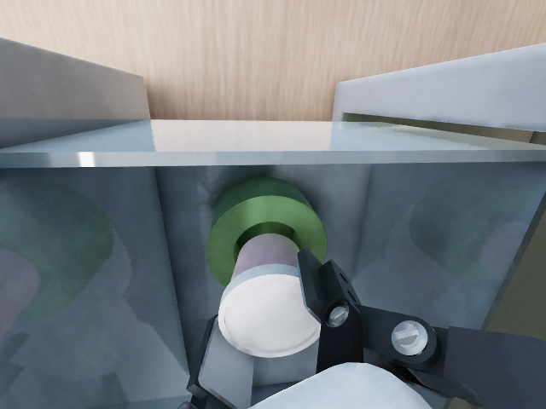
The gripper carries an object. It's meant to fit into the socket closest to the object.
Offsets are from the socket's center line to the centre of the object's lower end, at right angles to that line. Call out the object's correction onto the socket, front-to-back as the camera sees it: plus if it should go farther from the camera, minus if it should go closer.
-2.1 mm

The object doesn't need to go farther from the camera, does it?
No, it doesn't.

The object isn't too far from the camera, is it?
Yes, it is.

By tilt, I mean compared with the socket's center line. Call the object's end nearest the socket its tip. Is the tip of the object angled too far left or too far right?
Too far right

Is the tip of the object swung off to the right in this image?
Yes.
